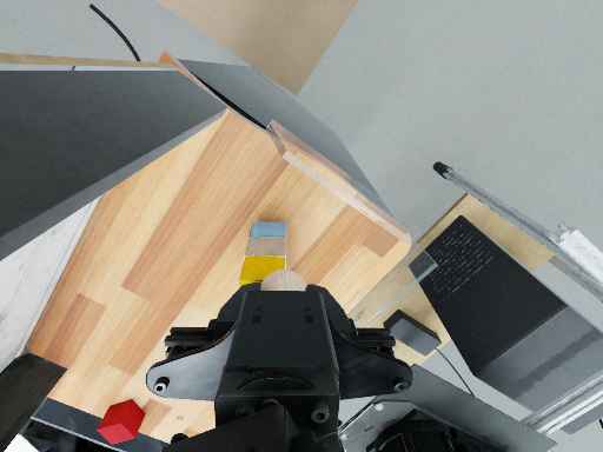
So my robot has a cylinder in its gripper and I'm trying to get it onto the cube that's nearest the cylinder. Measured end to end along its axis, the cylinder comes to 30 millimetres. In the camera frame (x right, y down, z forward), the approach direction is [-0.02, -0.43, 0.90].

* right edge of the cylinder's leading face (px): (306, 292)
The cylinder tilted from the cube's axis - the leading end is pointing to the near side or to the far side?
far side
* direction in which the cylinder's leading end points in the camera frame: [-0.05, -0.25, 0.97]
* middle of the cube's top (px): (261, 298)
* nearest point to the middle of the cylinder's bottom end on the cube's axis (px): (260, 304)
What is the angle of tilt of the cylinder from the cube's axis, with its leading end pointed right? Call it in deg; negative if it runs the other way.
-0.1
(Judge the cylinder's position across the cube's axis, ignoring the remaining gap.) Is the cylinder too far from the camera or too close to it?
Too close to the camera, by 12 mm.
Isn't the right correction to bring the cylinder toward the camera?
No
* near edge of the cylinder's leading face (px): (285, 269)
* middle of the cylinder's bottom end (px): (283, 290)
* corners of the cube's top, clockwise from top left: (238, 279), (284, 280), (282, 315), (240, 314)
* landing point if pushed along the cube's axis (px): (283, 284)
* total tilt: 11.0 deg
